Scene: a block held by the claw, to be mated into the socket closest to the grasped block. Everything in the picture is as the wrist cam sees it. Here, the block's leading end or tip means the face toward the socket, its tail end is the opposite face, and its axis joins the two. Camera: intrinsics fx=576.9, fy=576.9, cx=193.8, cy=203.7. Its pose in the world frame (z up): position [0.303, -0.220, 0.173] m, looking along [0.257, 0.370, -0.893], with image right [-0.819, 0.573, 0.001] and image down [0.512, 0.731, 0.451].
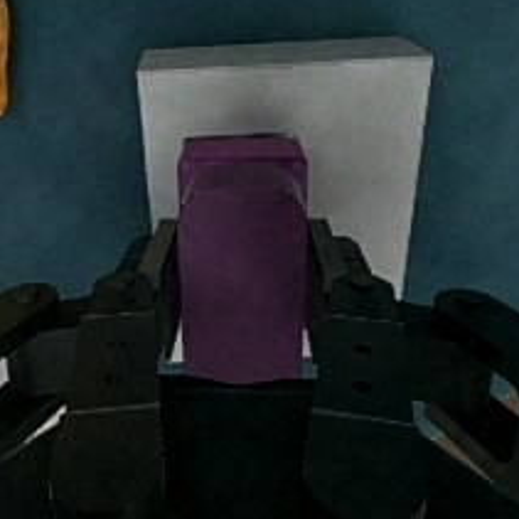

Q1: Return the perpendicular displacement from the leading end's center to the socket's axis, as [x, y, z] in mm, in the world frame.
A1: [-0.1, 0.1, 0.0]
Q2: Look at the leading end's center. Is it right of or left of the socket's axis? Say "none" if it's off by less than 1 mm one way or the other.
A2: none
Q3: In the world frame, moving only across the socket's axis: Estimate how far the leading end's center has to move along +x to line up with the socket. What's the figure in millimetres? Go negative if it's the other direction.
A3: -0.1
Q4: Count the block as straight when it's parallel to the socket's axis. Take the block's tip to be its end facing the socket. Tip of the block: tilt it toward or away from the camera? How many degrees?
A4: Toward, 8°
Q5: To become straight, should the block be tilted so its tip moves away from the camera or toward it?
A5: It should be tilted so its tip moves toward the camera.
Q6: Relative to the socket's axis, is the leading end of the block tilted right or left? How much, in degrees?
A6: 4° right
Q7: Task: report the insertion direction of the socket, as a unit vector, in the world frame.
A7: [0.00, 0.00, -1.00]
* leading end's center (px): (242, 245)
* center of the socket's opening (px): (241, 236)
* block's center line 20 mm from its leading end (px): (242, 277)
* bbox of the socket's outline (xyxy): [180, 131, 299, 325]
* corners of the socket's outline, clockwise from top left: (180, 137), (299, 131), (293, 320), (193, 325)
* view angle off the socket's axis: 30°
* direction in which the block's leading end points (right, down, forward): [0.08, -0.33, 0.94]
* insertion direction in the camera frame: [0.00, -0.45, 0.89]
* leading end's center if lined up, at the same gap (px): (243, 245)
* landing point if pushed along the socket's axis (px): (241, 236)
